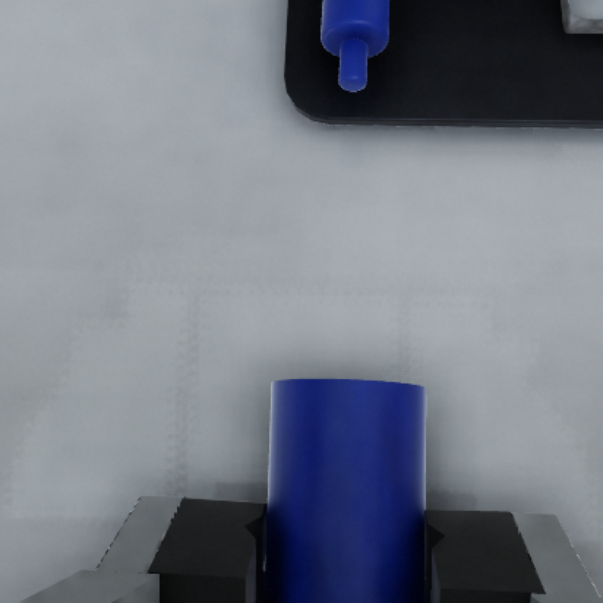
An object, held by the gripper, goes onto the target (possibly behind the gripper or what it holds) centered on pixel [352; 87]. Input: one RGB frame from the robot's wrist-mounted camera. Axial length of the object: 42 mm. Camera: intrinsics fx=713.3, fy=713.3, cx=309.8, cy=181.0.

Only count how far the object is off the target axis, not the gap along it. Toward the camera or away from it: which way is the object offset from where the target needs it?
Toward
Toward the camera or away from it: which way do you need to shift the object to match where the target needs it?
Away
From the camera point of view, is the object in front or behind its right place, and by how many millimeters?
In front, 8.0 mm
